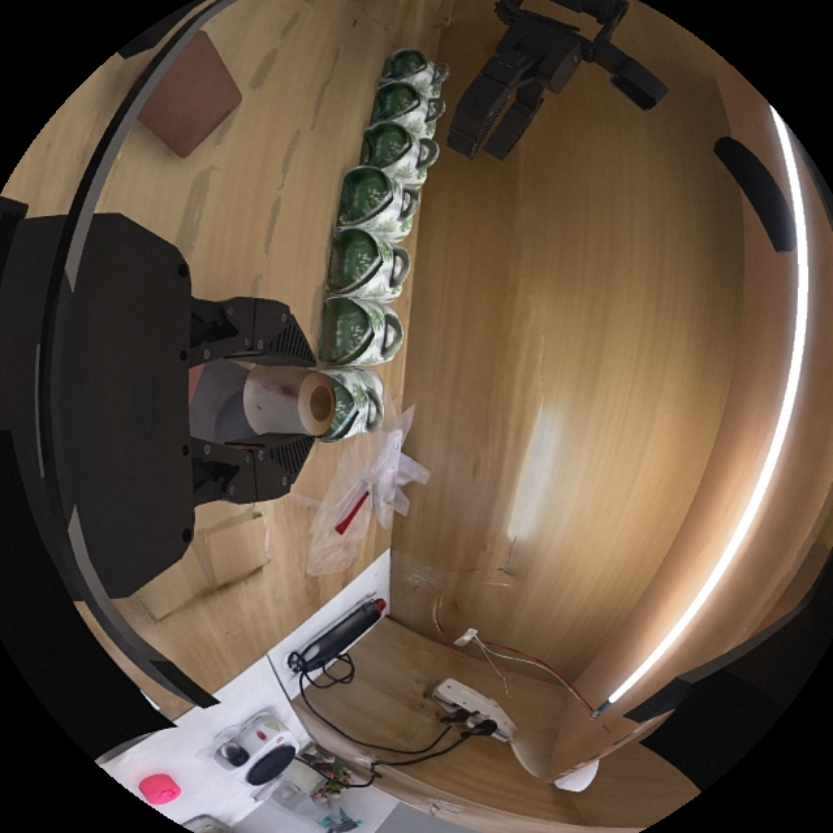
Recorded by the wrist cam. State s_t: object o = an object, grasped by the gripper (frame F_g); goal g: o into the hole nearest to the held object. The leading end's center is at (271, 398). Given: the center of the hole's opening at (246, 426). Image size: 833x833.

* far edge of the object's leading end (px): (294, 409)
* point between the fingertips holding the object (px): (298, 398)
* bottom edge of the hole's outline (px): (234, 462)
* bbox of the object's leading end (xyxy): [241, 359, 296, 437]
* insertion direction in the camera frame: [-0.87, -0.22, 0.44]
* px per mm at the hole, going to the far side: 1.1
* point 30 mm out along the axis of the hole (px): (270, 437)
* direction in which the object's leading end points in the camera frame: [-0.94, -0.03, 0.33]
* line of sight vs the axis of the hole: 35.9°
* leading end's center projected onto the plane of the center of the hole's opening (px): (254, 392)
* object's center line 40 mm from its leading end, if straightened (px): (310, 410)

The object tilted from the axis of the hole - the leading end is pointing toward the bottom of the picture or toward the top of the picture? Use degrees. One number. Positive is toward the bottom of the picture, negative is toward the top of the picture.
13.0

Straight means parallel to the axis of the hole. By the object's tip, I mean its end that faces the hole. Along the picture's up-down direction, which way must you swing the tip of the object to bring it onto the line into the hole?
Upward
